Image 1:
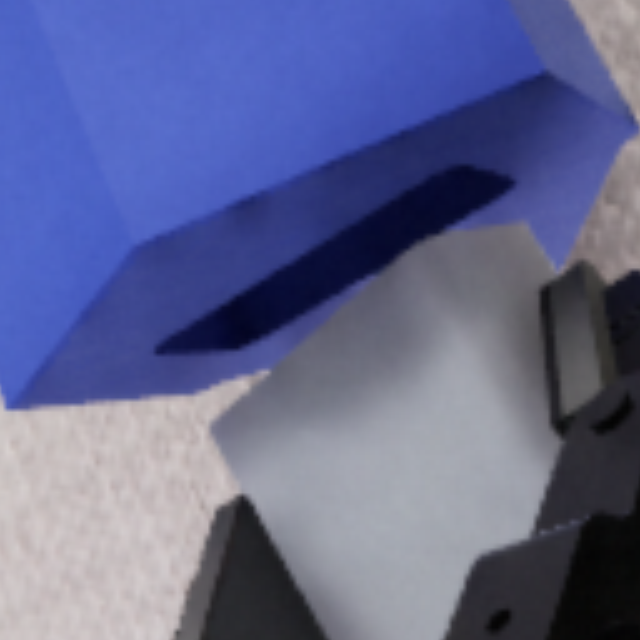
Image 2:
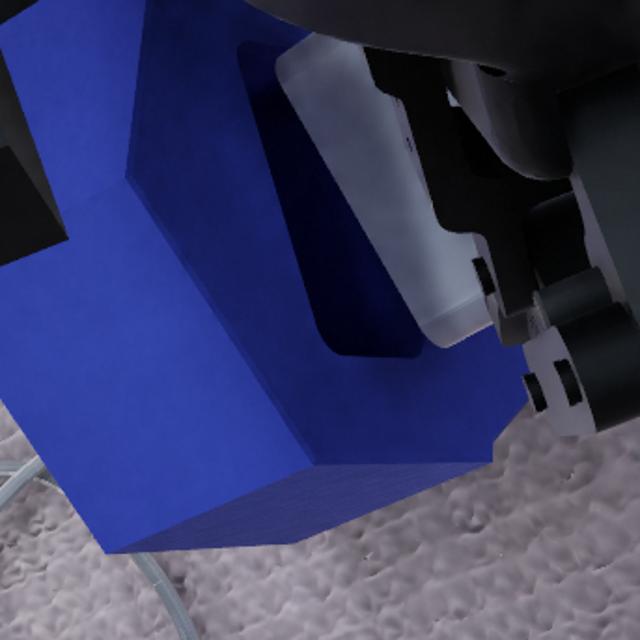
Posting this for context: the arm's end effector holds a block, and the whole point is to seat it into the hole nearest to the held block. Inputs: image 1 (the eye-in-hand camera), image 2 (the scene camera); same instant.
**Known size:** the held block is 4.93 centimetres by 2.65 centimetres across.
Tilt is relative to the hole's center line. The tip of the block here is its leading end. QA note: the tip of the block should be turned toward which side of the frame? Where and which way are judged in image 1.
Right
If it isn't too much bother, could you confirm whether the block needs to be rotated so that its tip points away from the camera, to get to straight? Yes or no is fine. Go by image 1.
No
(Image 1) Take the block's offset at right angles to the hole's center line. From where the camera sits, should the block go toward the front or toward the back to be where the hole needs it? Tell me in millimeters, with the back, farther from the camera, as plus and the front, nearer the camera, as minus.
-3.7 mm
